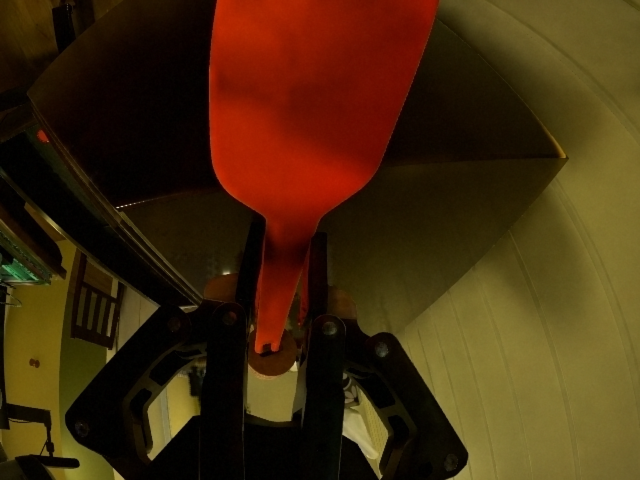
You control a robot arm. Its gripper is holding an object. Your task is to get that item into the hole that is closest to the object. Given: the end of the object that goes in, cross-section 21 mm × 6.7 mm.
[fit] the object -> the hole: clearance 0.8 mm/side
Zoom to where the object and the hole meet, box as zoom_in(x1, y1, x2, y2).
zoom_in(220, 300, 320, 400)
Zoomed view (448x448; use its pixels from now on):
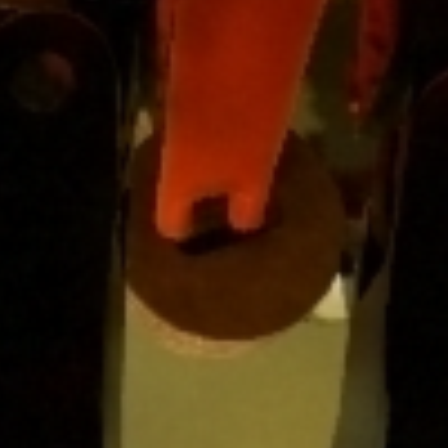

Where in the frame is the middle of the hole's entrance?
[228, 223]

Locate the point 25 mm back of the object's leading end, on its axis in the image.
[215, 180]

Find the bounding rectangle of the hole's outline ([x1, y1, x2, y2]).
[173, 190, 283, 256]

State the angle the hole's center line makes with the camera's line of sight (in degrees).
11.1

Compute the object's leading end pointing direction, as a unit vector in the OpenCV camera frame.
[-0.21, 0.62, 0.76]

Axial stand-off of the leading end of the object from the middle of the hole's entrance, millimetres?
Unclear when looking along the axis: roughly 0 to 17 mm. A look from the side would settle it.

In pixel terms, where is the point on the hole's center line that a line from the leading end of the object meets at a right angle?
[229, 221]

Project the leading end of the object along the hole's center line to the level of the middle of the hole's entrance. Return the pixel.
[207, 223]

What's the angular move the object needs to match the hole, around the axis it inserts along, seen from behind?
13.6 degrees counterclockwise

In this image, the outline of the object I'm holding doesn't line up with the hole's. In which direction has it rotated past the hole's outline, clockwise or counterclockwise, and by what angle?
Clockwise, 13.6°.

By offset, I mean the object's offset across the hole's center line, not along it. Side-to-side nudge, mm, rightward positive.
4.1 mm

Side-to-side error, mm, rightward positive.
-4.1 mm

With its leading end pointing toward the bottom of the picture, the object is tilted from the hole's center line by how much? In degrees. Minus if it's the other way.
+7.2

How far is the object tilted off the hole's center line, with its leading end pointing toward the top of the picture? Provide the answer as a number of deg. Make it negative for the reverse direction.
-7.2

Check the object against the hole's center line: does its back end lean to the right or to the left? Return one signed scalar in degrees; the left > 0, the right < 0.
+1.3

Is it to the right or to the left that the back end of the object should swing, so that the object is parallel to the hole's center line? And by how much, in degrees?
1.3° right

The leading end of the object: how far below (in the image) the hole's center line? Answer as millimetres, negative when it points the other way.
+0.4
